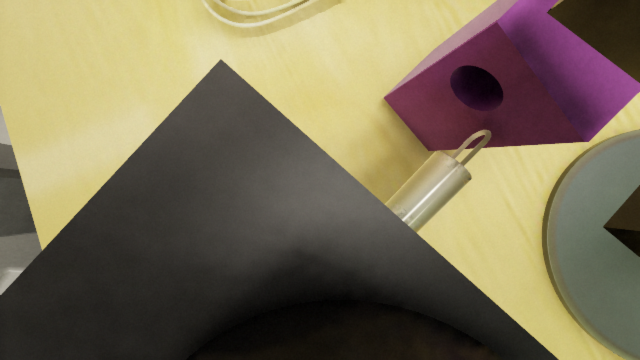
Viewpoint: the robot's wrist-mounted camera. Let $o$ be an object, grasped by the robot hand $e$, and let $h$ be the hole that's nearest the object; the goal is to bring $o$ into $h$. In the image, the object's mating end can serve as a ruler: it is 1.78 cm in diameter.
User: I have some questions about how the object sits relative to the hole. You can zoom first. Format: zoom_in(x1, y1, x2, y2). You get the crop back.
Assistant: zoom_in(360, 30, 580, 250)
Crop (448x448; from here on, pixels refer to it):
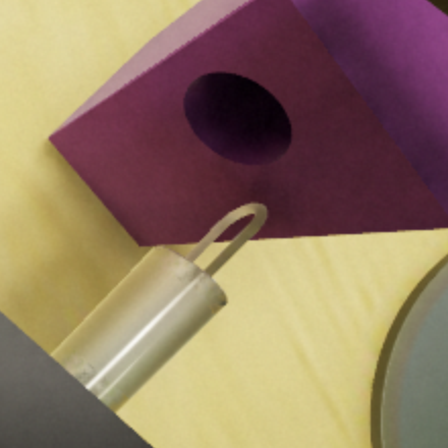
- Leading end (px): [258, 204]
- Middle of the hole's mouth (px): [233, 121]
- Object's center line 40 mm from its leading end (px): [116, 350]
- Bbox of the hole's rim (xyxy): [183, 72, 291, 165]
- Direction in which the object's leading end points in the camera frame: [0.66, -0.74, -0.14]
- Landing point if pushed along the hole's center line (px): [264, 198]
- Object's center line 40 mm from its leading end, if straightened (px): [115, 343]
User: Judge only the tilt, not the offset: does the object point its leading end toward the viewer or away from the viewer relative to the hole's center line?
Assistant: Toward
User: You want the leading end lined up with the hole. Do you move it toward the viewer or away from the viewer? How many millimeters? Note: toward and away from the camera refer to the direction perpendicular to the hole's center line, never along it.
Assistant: Toward, 13 mm
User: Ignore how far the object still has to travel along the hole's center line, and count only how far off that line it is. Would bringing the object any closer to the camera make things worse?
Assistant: No
